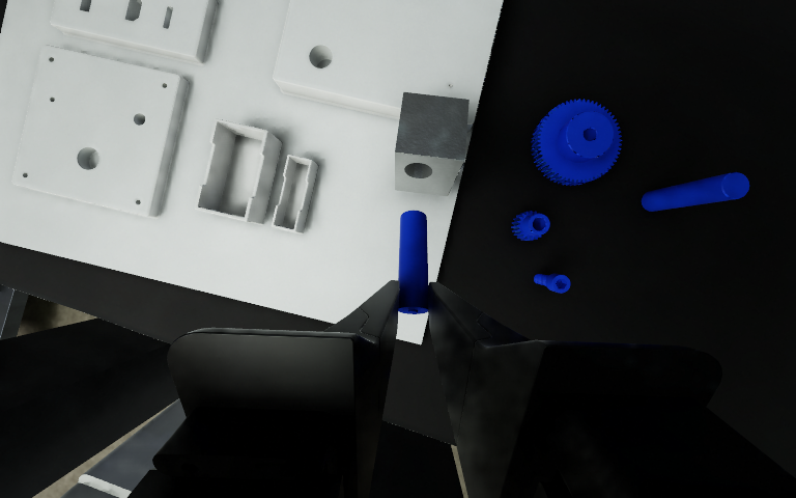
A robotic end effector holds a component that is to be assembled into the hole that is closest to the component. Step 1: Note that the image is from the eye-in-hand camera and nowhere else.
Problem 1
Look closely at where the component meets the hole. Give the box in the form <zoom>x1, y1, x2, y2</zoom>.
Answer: <zoom>290, 90, 550, 350</zoom>
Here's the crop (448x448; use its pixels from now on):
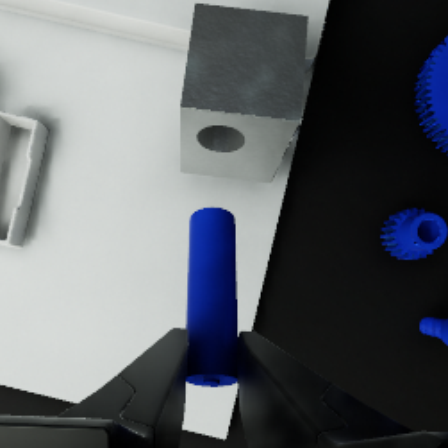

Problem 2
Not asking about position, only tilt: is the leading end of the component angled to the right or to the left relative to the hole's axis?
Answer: left

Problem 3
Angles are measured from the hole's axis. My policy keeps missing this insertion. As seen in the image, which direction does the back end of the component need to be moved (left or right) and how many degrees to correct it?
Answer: Left, 5 degrees

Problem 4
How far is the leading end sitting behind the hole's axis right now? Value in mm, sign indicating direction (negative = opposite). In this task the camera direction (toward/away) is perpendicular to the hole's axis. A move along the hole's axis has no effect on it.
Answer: -9.8

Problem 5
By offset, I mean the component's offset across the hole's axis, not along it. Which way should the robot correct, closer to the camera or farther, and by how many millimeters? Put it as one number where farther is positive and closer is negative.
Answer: +9.8 mm

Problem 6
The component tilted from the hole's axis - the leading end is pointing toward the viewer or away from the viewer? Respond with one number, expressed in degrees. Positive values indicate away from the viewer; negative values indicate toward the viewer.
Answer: 13

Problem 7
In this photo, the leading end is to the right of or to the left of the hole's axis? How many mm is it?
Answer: right, 0.3 mm
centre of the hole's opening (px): (220, 139)
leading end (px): (212, 219)
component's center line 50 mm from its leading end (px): (211, 381)
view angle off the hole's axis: 59°
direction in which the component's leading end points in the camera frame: [0.03, -0.89, 0.45]
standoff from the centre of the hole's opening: 33.4 mm
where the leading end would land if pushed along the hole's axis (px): (223, 123)
